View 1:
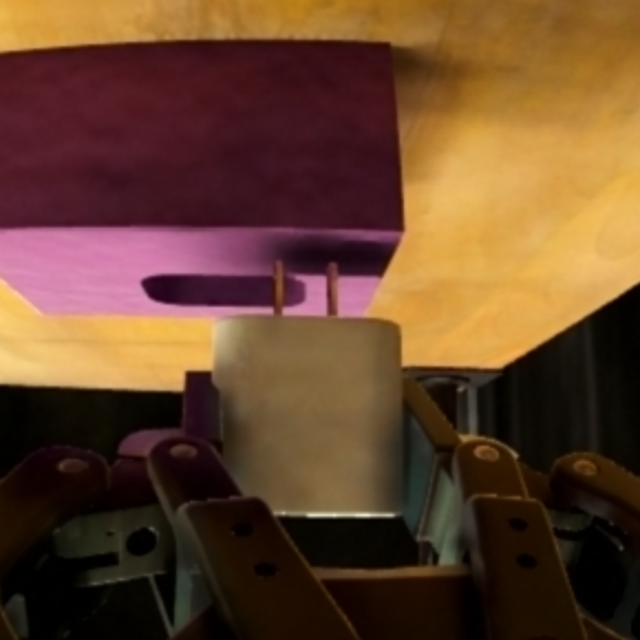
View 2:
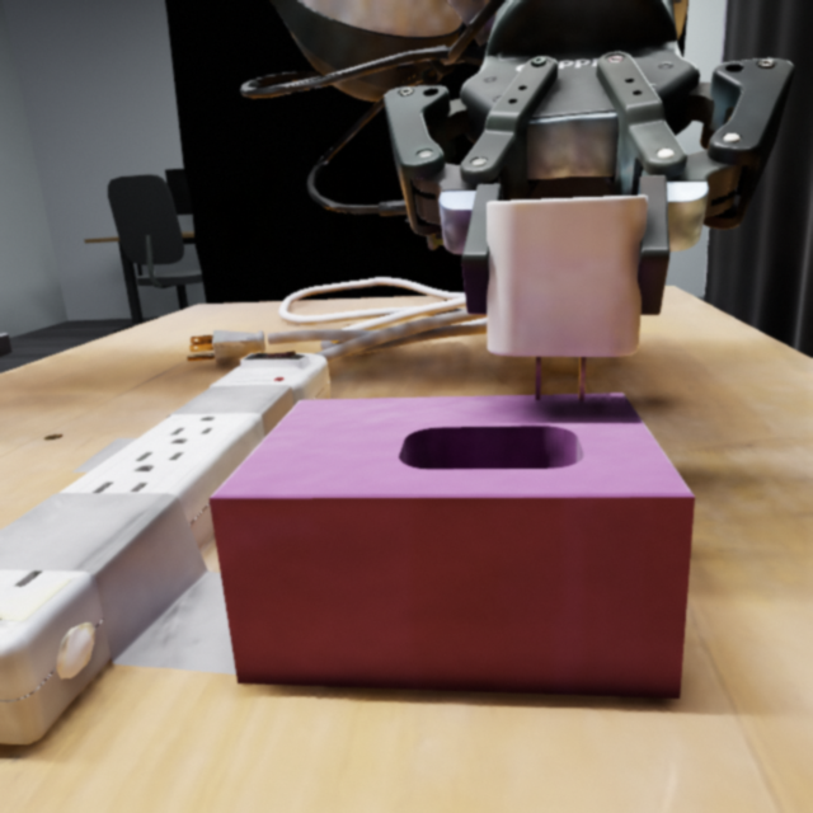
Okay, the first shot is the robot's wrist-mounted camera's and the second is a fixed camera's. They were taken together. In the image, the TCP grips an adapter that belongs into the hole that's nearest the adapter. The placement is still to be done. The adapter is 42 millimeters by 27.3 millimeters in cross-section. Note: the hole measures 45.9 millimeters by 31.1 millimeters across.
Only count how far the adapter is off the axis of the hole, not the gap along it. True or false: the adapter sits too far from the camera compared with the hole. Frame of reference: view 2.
True
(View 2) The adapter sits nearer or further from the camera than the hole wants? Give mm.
Further, 34 mm.
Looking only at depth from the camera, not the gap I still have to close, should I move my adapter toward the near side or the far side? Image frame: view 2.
Toward the near side.
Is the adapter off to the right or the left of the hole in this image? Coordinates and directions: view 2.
The right
